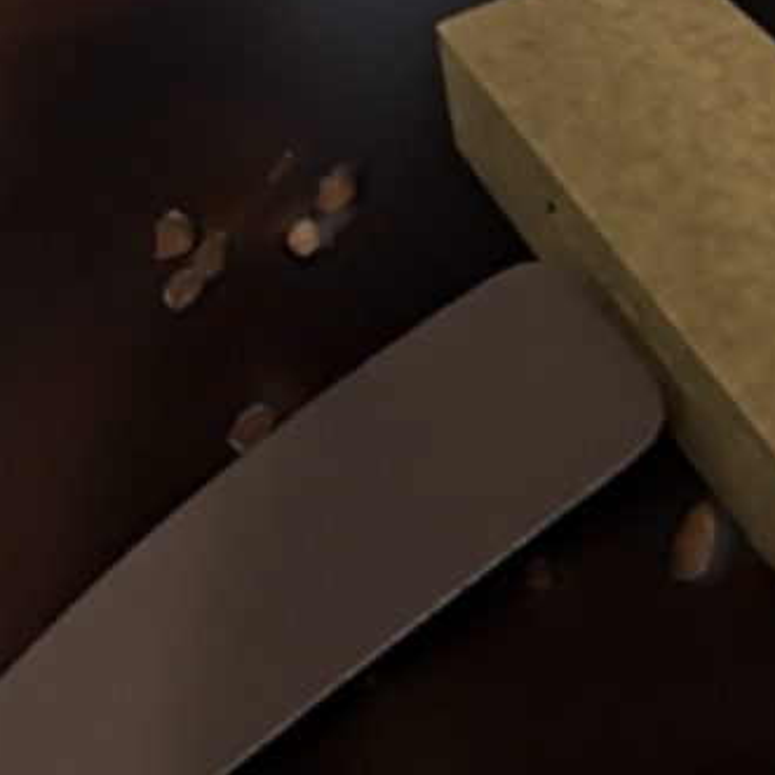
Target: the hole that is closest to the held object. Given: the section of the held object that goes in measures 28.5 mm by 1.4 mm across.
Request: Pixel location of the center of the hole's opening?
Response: [615, 293]

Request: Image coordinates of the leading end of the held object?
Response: [614, 326]

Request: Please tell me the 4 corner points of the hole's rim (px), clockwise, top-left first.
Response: [548, 198], [695, 388], [691, 398], [548, 214]

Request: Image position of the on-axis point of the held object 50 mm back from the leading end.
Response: [266, 581]

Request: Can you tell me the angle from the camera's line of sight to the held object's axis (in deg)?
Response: 76 degrees

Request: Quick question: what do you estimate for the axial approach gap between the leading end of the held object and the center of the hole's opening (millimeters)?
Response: 2.4 mm

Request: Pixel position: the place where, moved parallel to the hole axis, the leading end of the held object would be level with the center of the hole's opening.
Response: [631, 315]

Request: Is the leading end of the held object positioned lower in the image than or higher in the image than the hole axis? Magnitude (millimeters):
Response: lower, 3.2 mm

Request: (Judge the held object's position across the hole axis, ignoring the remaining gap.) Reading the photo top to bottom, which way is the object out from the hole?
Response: Toward the bottom

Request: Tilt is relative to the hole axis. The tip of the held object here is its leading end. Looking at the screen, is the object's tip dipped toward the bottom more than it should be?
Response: No

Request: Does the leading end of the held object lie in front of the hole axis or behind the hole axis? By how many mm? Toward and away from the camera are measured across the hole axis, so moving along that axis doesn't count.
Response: in front, 0.7 mm

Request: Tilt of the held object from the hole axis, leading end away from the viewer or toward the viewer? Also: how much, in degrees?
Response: toward, 3 degrees
